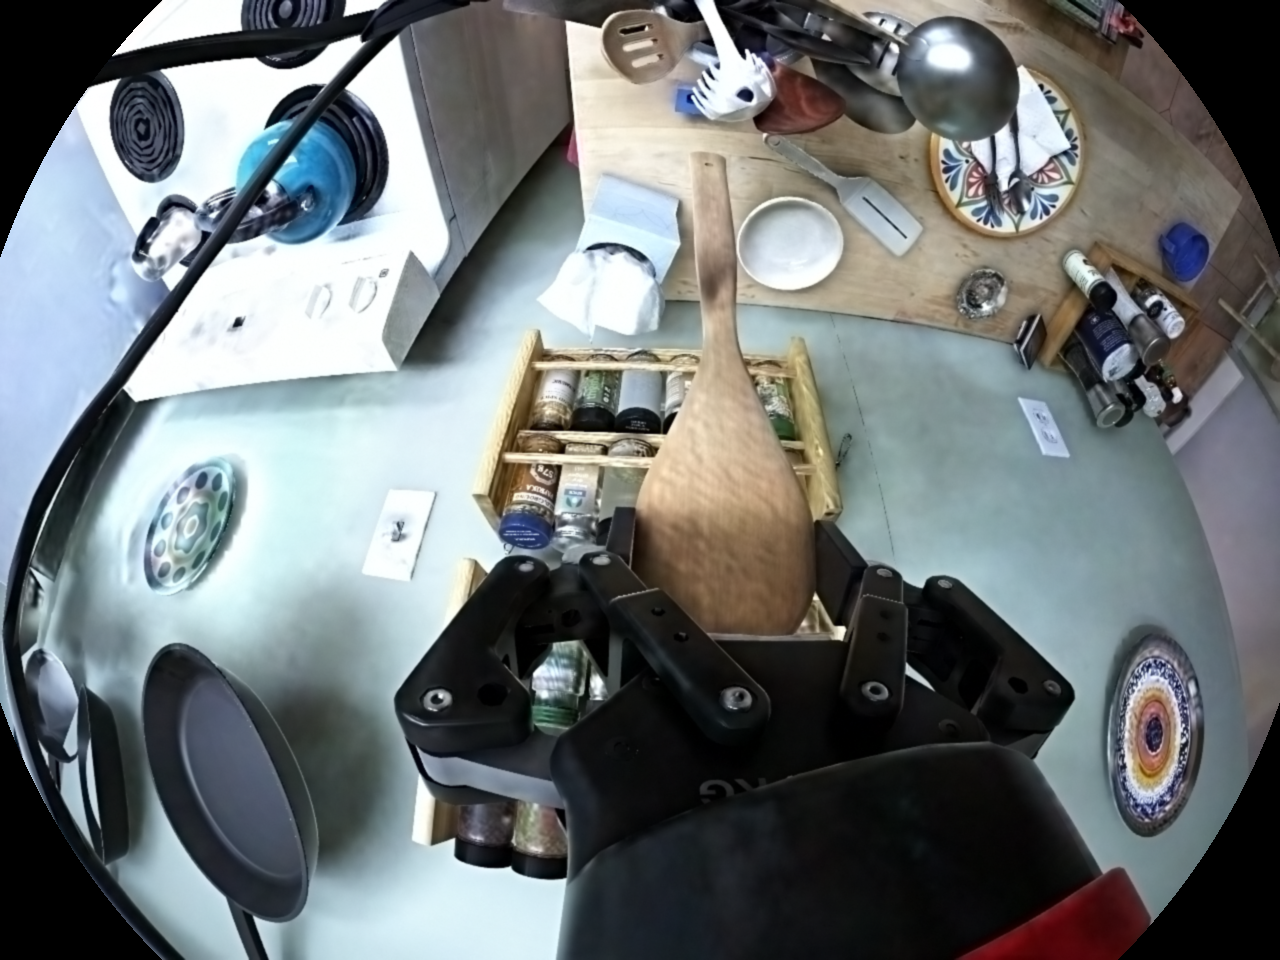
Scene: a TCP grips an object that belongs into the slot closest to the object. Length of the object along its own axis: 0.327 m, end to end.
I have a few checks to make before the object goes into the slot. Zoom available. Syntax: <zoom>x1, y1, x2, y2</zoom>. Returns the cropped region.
<zoom>620, 60, 800, 240</zoom>
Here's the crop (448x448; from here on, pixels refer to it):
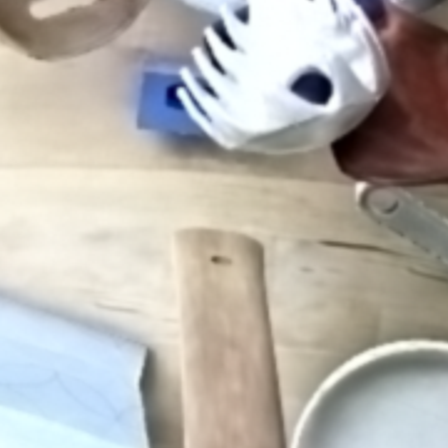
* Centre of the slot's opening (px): x=201, y=99
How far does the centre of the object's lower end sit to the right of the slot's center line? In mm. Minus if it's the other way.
-4
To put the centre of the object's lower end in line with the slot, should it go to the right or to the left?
Right
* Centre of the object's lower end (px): x=216, y=240
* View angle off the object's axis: 24.8°
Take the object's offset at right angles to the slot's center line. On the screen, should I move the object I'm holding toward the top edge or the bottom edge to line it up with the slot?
top
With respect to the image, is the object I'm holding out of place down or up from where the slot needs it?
down
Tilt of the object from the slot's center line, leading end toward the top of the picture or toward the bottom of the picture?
Up
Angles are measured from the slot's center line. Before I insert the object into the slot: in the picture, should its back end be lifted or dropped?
Lifted
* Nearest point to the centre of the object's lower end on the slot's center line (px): x=229, y=233
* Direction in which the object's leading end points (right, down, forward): [0.07, -0.90, 0.43]
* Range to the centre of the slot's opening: 58.5 cm
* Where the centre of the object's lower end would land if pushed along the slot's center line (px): x=193, y=103
